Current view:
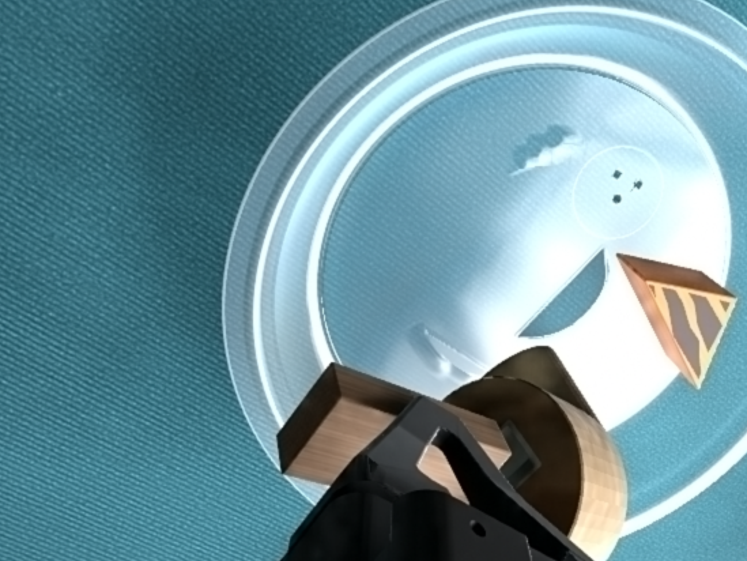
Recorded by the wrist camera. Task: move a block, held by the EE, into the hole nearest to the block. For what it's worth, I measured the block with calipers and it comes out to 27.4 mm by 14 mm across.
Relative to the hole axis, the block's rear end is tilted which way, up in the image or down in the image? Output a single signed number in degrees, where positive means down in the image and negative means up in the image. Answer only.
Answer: -1

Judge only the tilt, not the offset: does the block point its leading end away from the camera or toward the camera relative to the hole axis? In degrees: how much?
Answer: 19 deg toward

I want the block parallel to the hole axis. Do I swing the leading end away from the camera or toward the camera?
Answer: Away
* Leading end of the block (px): (477, 468)
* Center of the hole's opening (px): (487, 477)
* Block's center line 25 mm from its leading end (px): (411, 448)
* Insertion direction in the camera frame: [0.50, 0.40, 0.77]
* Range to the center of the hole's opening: 22.4 cm
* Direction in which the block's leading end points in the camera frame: [0.73, 0.40, 0.54]
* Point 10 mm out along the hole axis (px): (470, 472)
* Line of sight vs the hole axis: 30 deg
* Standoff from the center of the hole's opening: 6.8 mm
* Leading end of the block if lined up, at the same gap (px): (476, 474)
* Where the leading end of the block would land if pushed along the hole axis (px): (488, 471)
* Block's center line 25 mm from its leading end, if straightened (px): (431, 455)
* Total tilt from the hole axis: 19 deg
